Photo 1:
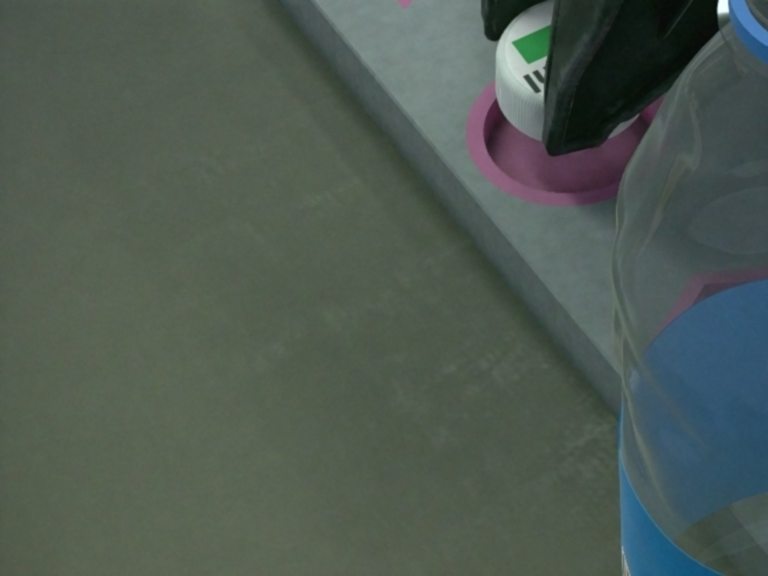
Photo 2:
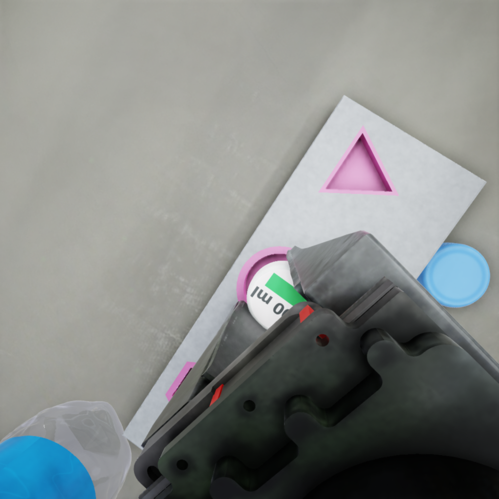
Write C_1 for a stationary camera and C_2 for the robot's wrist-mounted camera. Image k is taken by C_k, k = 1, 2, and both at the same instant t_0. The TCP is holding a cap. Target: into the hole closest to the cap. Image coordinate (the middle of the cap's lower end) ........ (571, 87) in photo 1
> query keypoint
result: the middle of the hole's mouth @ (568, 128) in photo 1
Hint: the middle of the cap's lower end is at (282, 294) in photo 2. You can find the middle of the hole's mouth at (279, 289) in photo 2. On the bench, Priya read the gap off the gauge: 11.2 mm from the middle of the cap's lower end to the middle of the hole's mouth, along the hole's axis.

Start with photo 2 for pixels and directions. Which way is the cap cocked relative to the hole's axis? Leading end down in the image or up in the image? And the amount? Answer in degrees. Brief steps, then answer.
Leading end at (282, 294)
10 mm back along its center line: (281, 299)
If it were straight, that would be at (282, 297)
The difference has a component of 1.2 px down in the image
At about 2.19 px/mm, that's 1.2 / 2.19 = 0.5 mm
Its tail end leans asin(0.5 / 10) = 3° that way, so its leading end points up in the image
Final answer: Up, 3 degrees
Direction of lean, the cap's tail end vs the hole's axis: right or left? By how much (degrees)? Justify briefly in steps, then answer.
Leading end at (282, 294)
10 mm back along its center line: (281, 299)
If it were straight, that would be at (282, 297)
The difference has a component of 0.7 px left
At about 2.22 px/mm, that's 0.7 / 2.22 = 0.3 mm
Its tail end leans asin(0.3 / 10) = 2° that way, so its leading end points right
Final answer: Left, 2 degrees
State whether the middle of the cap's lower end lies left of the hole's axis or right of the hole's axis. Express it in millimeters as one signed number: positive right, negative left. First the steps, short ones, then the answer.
Leading end at (282, 294), hole at (279, 289)
Gap along the axis ≈ 11.2 mm
Pushed straight in, it lands at (283, 290)
Its miss has a component of 4.0 px right
Scale that way ≈ 1.95 px/mm
Offset = 4.0 / 1.95 = 2.1 mm
Final answer: +2.1
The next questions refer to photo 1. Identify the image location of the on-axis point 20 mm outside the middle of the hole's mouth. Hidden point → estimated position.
(564, 64)
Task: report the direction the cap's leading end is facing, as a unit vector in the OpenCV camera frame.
[0.06, 0.59, 0.81]
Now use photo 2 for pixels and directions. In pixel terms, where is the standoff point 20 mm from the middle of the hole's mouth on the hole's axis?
(278, 296)
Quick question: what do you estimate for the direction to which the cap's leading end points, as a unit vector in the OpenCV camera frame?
[0.15, -0.10, 0.98]
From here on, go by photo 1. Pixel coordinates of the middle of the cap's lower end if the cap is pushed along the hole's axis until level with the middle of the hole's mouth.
(573, 122)
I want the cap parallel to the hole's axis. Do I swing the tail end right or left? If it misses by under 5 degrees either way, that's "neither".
neither
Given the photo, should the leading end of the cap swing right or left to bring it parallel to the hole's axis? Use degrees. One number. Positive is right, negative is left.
+2
